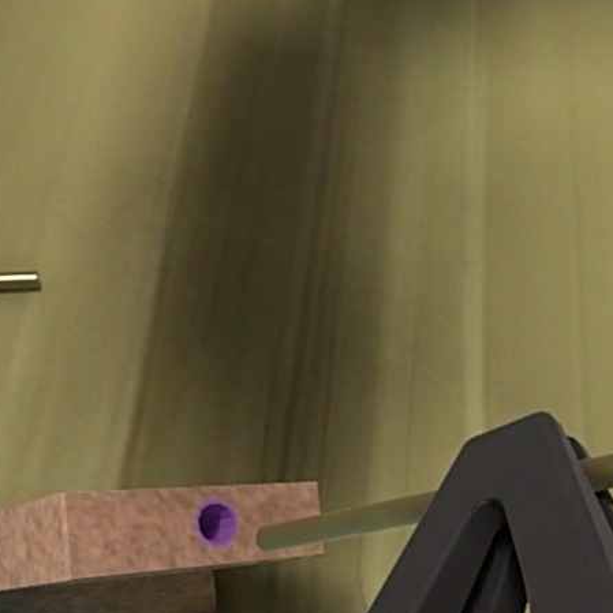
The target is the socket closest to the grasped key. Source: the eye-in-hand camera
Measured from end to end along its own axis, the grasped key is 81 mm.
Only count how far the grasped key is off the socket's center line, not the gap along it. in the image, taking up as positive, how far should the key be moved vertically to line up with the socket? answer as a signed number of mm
+4.2 mm

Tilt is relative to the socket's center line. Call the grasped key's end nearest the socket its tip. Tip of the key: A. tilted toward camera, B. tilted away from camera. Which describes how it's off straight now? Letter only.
A

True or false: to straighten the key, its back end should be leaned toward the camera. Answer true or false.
true
